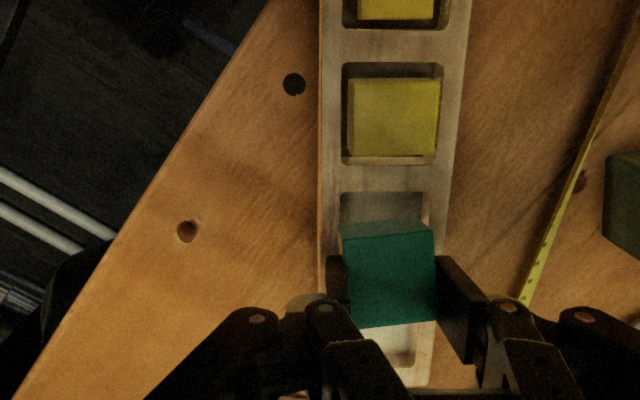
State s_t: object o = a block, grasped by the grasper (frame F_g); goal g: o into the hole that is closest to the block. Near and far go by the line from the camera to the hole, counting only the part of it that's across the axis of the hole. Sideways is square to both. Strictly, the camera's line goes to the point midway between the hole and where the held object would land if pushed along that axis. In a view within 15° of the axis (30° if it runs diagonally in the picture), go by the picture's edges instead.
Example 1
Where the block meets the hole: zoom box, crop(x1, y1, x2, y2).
crop(280, 120, 490, 330)
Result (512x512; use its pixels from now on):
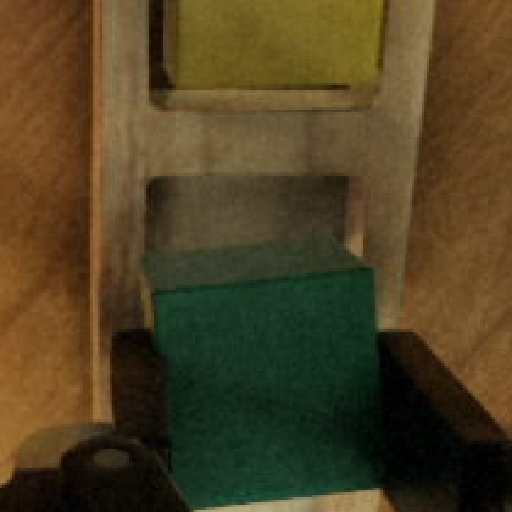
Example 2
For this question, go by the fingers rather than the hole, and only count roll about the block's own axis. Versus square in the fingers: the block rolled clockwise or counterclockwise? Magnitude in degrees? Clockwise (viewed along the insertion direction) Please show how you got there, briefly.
Across its leading end, its midline runs from [147, 354] to [339, 332]
Square in the fingers, that would run from [147, 343] to [339, 343]
So it's rolled about 7° counterclockwise
So: Counterclockwise, 7°
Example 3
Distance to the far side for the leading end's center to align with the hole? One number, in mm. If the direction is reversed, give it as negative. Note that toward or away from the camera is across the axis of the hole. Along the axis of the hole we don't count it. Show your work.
Leading end at [243, 343], hole at [251, 282]
Gap along the axis ≈ 11.2 mm
Pushed straight in, it lands at [232, 312]
Its miss has a component of 22.4 px to the far side
Scale that way ≈ 5.12 px/mm
Offset = 22.4 / 5.12 = 4.4 mm
So: -4.4
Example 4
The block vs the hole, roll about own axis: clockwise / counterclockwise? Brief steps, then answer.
Across its leading end, its midline runs from [147, 354] to [339, 332]
Matched to the hole, that would run from [147, 344] to [339, 342]
So it's rolled about 6° counterclockwise
So: Counterclockwise
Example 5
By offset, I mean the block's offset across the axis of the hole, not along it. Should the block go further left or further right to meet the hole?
right
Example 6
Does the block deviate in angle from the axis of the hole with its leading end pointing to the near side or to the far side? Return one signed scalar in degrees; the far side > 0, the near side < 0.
10
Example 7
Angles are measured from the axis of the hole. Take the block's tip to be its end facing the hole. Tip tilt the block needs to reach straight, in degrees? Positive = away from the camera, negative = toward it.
-10°
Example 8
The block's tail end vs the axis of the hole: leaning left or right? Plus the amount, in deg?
Right, 4°
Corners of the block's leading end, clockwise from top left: [137, 254], [332, 232], [345, 428], [157, 450]
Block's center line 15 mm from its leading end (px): [260, 373]
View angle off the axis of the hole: 27°
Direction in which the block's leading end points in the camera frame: [-0.04, -0.17, 0.98]
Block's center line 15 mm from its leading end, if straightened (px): [259, 390]
